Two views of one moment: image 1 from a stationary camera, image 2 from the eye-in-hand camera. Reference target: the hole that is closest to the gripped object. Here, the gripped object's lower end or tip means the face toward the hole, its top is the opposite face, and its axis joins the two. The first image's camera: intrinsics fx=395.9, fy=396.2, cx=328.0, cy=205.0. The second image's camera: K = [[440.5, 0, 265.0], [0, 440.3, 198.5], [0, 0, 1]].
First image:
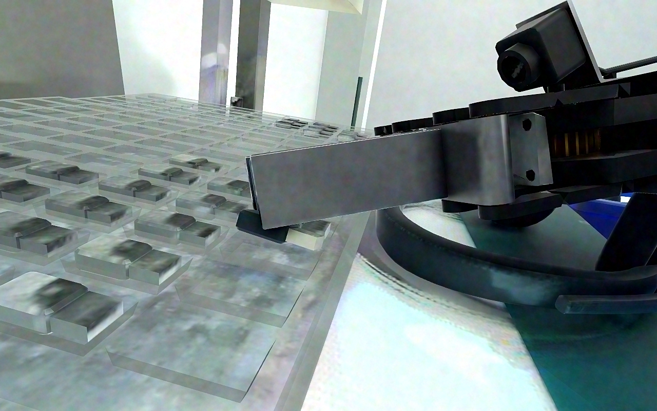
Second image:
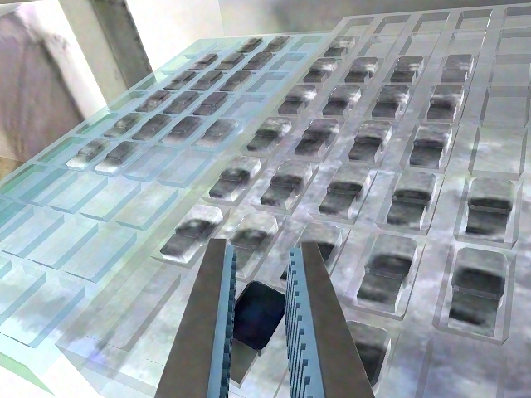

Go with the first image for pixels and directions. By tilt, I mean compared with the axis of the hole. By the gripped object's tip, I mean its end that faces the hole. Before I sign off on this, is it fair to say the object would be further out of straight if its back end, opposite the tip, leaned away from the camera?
Yes
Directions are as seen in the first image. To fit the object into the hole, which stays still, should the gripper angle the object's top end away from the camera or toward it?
Angle the top end 17 degrees toward the camera.
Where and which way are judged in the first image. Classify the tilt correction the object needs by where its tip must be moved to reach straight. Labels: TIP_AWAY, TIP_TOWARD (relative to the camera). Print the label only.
TIP_AWAY
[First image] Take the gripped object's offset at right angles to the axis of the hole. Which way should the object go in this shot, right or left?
It should go left.
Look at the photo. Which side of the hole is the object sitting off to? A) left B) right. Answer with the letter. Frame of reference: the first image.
B
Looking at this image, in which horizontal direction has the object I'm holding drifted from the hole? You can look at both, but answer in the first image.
To the right.
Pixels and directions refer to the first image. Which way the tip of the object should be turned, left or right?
It should be turned to the right.
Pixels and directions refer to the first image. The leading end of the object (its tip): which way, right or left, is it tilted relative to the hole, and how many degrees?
Left, 10°
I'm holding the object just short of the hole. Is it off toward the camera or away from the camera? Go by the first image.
It's off toward the camera.
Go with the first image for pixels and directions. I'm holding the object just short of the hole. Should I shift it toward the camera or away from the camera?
I should shift it away from the camera.
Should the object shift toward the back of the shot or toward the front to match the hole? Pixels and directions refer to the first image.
Toward the back
